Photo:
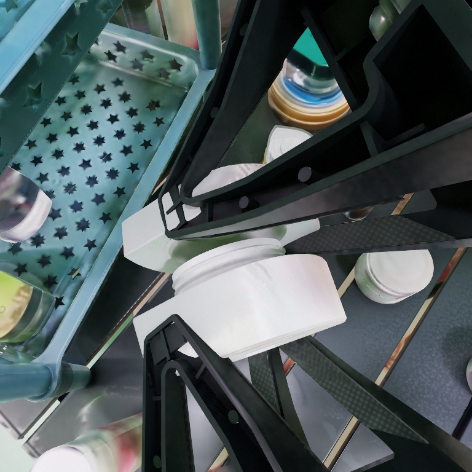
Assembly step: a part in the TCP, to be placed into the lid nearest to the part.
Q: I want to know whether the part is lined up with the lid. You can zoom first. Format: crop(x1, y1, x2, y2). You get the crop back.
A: crop(120, 180, 340, 400)
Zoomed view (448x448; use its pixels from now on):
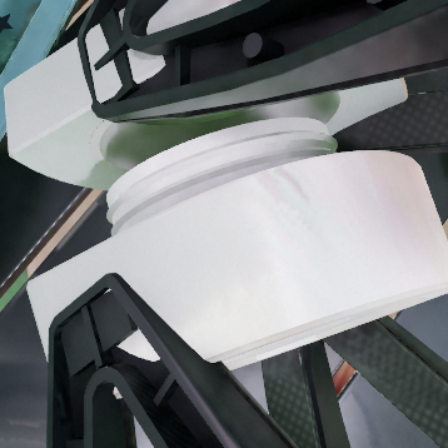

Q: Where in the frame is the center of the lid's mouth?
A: (221, 130)

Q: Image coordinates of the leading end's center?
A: (218, 167)

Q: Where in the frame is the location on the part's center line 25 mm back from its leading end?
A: (270, 326)

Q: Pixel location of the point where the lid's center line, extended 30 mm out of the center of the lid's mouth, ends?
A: (265, 323)

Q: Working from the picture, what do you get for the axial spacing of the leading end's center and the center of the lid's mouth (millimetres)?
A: 5.3 mm

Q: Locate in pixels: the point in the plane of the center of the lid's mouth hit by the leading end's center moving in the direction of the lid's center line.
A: (212, 136)

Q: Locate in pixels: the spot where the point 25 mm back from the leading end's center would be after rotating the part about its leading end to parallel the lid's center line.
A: (254, 330)

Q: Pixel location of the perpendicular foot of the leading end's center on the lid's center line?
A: (229, 161)

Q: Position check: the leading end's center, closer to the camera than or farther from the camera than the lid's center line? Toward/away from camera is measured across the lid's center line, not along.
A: farther

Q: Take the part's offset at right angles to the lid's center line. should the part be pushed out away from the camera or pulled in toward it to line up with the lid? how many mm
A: pulled in toward the camera, 1.8 mm

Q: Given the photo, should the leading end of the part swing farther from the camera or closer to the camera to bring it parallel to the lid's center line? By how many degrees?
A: farther, 3°

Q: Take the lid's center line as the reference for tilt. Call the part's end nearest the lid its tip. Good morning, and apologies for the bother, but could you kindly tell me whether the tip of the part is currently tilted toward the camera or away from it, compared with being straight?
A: Toward

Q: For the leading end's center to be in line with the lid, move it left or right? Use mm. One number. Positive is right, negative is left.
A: 1.7

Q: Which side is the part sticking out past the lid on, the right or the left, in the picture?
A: left

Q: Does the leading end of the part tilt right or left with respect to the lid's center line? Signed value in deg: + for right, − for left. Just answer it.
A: -6

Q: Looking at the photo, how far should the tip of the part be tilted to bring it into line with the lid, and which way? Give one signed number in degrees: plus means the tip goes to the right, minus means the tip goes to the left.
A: 6°
